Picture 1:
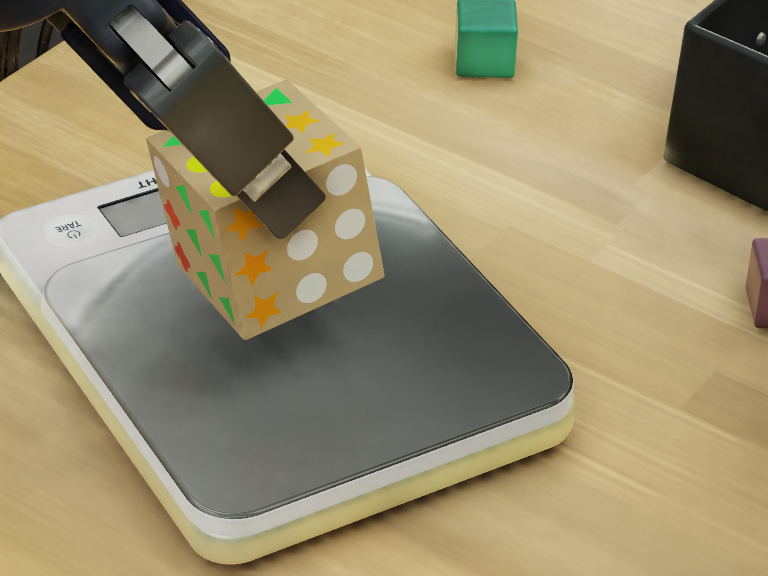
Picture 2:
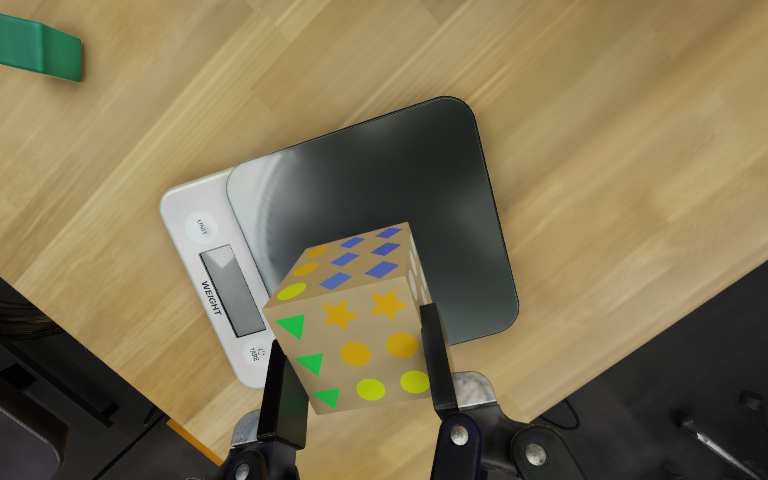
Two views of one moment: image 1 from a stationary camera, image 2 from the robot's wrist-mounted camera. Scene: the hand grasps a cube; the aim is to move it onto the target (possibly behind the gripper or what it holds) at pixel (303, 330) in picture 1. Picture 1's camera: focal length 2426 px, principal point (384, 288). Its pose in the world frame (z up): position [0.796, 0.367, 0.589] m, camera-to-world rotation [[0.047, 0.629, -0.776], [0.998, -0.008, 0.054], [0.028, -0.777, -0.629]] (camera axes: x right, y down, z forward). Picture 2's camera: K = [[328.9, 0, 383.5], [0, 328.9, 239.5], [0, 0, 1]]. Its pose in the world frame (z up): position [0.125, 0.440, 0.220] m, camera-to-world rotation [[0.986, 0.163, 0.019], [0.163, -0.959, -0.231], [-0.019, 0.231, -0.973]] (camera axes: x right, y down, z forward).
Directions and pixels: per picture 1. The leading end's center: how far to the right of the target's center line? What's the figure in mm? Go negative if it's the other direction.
-9
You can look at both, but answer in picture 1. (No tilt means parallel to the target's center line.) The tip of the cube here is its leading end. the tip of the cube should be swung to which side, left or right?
left
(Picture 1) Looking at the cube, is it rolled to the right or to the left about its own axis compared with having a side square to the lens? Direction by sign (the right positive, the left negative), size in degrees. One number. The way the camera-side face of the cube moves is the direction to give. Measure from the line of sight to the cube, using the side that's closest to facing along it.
20
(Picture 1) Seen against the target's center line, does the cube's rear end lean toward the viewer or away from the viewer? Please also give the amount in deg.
2° away
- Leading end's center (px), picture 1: (279, 271)
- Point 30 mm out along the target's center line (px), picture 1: (304, 265)
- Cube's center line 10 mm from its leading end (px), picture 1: (274, 248)
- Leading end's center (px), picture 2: (372, 281)
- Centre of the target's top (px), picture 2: (377, 252)
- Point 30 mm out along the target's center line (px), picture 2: (375, 268)
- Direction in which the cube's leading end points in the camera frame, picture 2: [0.08, -0.39, 0.92]
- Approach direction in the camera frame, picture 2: [0.02, -0.23, 0.97]
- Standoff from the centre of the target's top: 27 mm
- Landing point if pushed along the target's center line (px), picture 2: (374, 265)
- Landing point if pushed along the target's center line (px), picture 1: (279, 330)
